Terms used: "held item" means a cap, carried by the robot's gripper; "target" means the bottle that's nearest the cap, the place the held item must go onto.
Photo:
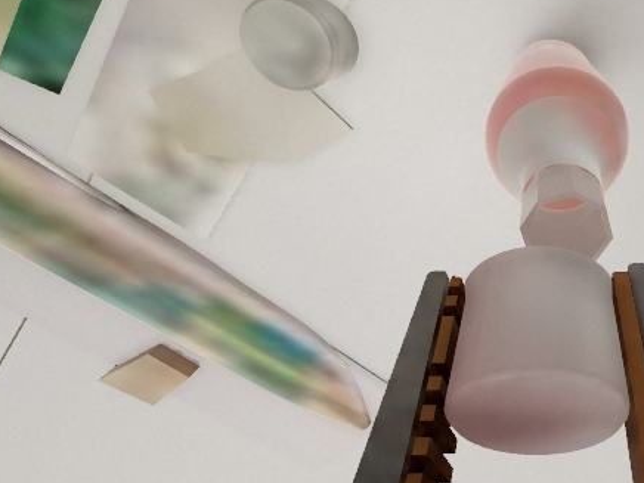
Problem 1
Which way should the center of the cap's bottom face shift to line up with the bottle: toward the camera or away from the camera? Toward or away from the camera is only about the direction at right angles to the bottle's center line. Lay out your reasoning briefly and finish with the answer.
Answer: Leading end at (539, 299), bottle at (566, 233)
Gap along the axis ≈ 22.2 mm
Pushed straight on, it lands at (539, 239)
Its miss has a component of 4.7 px away from the camera
Scale that way ≈ 3.28 px/mm
Offset = 4.7 / 3.28 = 1.4 mm
Answer: Toward

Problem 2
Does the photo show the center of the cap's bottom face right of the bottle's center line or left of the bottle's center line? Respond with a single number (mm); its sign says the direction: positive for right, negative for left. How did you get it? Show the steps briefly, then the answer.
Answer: Leading end at (539, 299), bottle at (566, 233)
Gap along the axis ≈ 22.2 mm
Pushed straight on, it lands at (539, 239)
Its miss has a component of 27.3 px left
Scale that way ≈ 3.85 px/mm
Offset = 27.3 / 3.85 = 7.1 mm
Answer: -7.1

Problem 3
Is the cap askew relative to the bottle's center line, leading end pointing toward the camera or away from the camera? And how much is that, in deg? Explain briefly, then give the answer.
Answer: Leading end at (539, 299)
20 mm back along its center line: (537, 404)
If it were straight, that would be at (539, 388)
The difference has a component of 18.3 px away from the camera
At about 4.31 px/mm, that's 18.3 / 4.31 = 4.2 mm
Its rear end leans asin(4.2 / 20) = 12° that way, so its leading end points toward the camera
Answer: Toward, 12°
